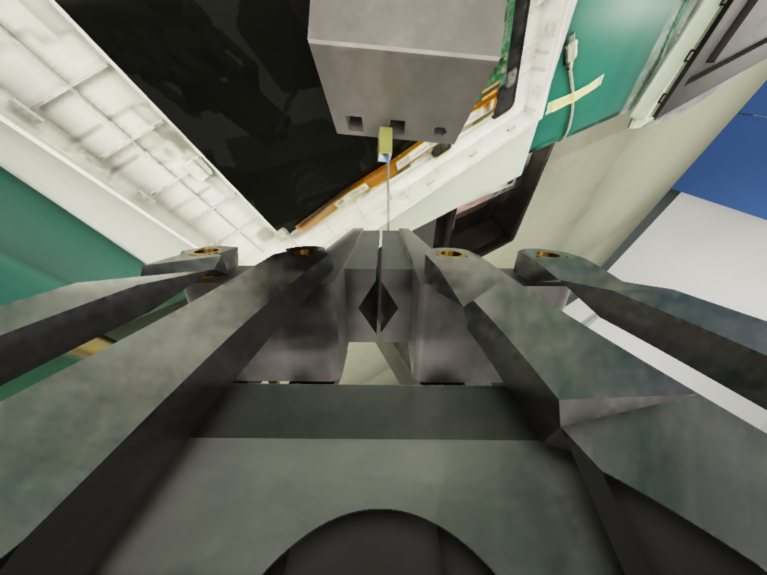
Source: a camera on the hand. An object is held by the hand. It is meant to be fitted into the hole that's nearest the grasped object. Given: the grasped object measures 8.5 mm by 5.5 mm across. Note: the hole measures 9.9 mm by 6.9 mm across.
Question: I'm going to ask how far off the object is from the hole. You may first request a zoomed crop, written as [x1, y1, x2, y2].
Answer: [330, 100, 430, 200]
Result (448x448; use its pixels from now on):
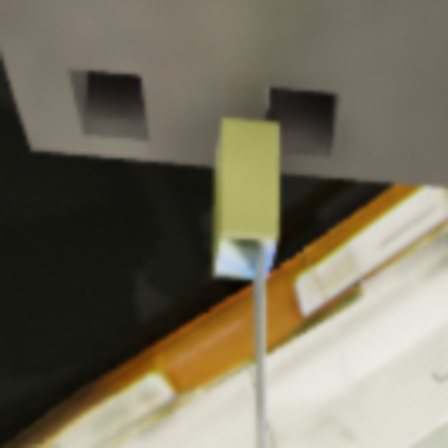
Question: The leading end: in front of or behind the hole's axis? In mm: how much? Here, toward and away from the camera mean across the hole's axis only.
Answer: 0.0 mm
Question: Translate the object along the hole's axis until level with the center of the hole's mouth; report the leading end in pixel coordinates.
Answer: [248, 118]
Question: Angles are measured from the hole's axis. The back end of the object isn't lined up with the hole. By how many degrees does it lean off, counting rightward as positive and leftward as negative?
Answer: +4°
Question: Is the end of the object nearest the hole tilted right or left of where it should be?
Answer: left
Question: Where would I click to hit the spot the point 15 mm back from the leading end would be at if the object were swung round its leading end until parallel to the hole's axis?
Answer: [232, 296]
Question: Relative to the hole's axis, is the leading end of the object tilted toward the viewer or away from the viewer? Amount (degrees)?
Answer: 1 deg toward
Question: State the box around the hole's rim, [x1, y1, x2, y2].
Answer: [264, 87, 339, 157]
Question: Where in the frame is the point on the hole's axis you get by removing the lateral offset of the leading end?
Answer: [298, 147]
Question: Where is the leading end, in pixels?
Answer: [246, 142]
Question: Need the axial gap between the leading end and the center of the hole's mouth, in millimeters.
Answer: 2.3
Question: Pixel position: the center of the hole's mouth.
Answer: [300, 124]
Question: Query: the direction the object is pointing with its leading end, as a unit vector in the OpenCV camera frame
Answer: [0.01, -1.00, -0.05]
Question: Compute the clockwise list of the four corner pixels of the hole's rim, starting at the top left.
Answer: [266, 87], [339, 93], [330, 157], [264, 151]
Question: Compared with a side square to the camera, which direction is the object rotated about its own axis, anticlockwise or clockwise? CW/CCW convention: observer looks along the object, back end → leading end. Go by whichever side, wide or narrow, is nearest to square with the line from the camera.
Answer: Clockwise
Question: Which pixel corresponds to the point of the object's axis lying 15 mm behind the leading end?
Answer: [244, 298]
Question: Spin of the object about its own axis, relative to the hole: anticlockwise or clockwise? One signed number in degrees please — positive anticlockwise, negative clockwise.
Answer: -6
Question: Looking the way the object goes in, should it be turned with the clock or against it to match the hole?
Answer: Against it
